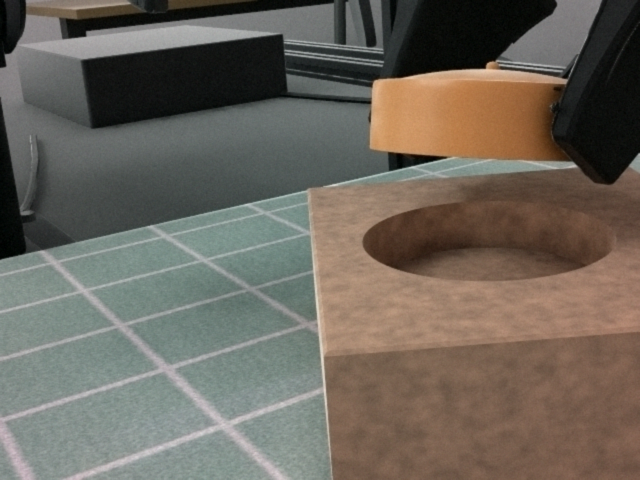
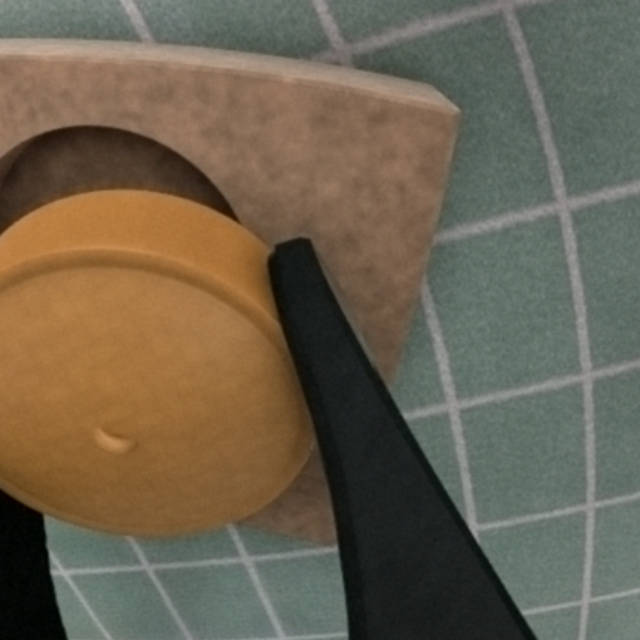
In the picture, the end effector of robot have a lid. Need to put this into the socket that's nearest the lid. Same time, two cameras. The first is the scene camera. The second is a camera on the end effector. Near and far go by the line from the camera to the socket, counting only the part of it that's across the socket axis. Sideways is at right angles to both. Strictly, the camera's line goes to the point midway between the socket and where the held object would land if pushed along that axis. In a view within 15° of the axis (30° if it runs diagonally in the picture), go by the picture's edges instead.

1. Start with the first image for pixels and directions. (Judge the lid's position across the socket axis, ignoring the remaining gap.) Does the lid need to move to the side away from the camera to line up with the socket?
No
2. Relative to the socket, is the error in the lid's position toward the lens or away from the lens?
Away from the lens
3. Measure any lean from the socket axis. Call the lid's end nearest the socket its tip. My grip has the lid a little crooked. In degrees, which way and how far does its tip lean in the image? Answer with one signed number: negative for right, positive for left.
4°
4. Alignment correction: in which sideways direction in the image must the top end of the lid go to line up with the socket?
Left
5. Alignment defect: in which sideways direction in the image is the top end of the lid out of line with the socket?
Right
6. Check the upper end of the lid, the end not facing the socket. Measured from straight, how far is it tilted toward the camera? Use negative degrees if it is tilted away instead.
-11°
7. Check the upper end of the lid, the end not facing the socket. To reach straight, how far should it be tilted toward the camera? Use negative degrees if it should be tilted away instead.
11°
